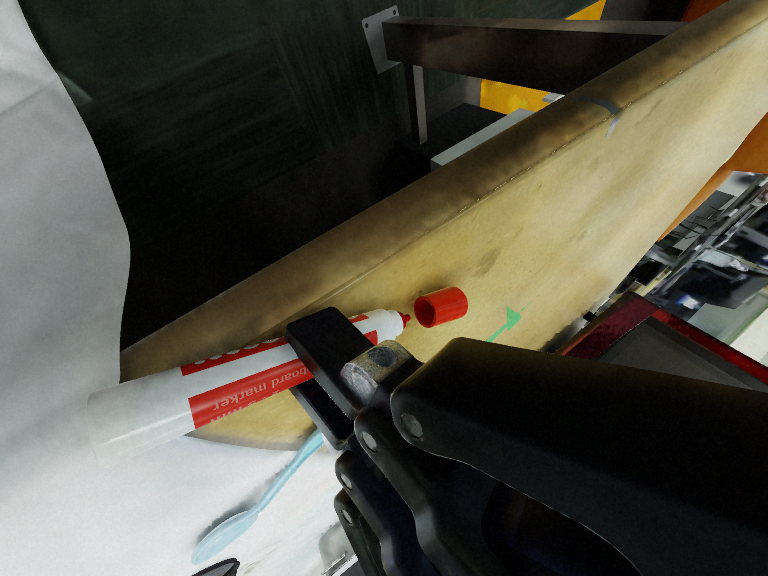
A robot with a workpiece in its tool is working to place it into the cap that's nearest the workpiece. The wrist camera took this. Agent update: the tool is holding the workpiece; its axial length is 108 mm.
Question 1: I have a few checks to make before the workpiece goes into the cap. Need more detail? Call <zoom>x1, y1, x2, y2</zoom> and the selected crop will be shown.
<zoom>330, 260, 450, 380</zoom>
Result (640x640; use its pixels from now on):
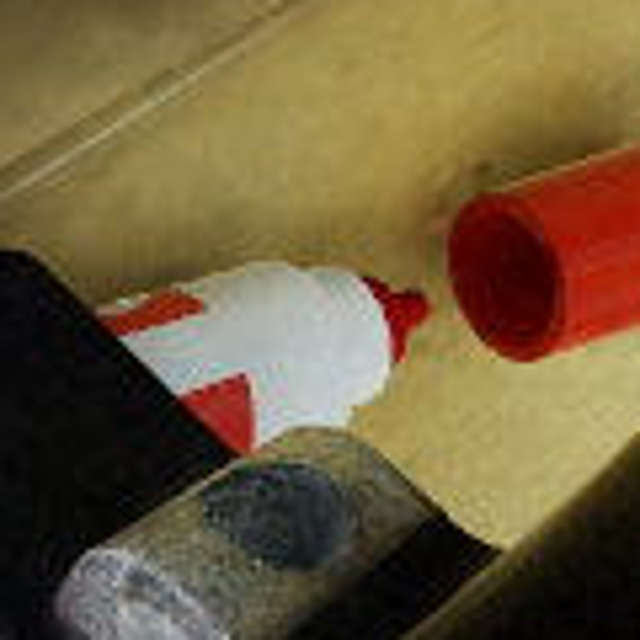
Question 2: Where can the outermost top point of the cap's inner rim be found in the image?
[479, 210]
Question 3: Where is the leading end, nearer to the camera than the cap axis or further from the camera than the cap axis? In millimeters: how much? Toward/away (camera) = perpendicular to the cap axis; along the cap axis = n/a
4.2 mm further
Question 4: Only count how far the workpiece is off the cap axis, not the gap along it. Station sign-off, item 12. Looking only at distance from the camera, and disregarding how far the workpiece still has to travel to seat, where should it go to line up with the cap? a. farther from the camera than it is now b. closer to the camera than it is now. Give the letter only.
b
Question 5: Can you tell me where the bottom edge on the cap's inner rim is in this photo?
[526, 348]
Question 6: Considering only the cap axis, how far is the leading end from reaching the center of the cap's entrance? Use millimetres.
7.3 mm
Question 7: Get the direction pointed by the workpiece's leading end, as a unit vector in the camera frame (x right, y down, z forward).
[0.75, -0.18, 0.64]
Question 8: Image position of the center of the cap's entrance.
[502, 278]
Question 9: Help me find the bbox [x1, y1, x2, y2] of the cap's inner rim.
[454, 208, 555, 348]
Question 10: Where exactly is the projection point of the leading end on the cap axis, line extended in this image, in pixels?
[444, 298]
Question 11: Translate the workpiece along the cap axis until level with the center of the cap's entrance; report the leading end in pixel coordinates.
[476, 286]
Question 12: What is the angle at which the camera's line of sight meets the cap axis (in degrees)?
50.2
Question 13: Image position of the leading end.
[418, 305]
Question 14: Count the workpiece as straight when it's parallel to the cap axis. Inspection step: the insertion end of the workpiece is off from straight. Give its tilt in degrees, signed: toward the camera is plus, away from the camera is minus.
-6.7°
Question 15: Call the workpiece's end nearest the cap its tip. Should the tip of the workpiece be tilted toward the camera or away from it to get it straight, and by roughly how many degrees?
Toward the camera, 6.7°
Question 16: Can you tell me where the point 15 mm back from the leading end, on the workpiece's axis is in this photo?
[299, 348]
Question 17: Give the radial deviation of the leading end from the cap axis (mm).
4.2
